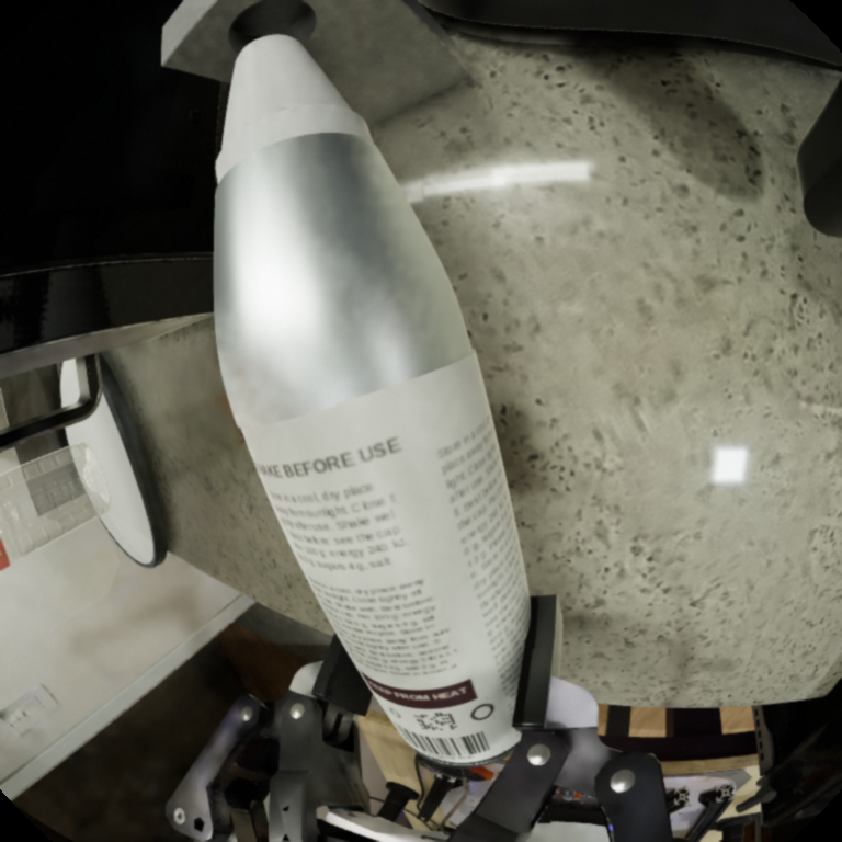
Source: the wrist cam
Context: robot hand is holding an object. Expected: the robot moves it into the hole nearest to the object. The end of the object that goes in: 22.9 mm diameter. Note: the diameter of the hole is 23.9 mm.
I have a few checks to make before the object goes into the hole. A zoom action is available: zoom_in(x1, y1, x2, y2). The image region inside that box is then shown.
zoom_in(100, 0, 460, 360)
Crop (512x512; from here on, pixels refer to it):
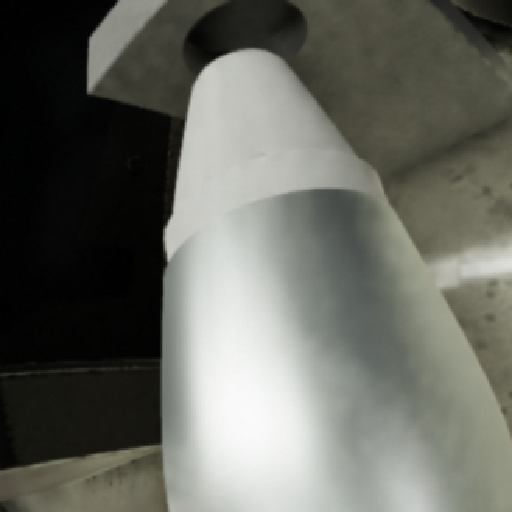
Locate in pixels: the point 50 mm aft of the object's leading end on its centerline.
(289, 284)
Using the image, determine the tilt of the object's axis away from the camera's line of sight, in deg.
45 deg
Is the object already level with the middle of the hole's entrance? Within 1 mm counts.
no
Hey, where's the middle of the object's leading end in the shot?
(239, 74)
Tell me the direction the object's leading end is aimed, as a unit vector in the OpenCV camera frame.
[-0.27, -0.93, -0.23]
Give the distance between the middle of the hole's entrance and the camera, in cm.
12.4 cm
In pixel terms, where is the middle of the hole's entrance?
(245, 42)
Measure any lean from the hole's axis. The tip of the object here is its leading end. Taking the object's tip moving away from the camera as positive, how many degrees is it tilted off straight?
-3°
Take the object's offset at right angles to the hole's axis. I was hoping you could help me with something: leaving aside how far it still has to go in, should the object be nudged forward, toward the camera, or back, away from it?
forward
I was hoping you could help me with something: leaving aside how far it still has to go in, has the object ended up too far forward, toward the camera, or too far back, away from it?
back
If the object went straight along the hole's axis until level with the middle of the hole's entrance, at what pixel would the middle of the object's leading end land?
(235, 56)
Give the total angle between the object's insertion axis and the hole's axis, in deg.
3 deg
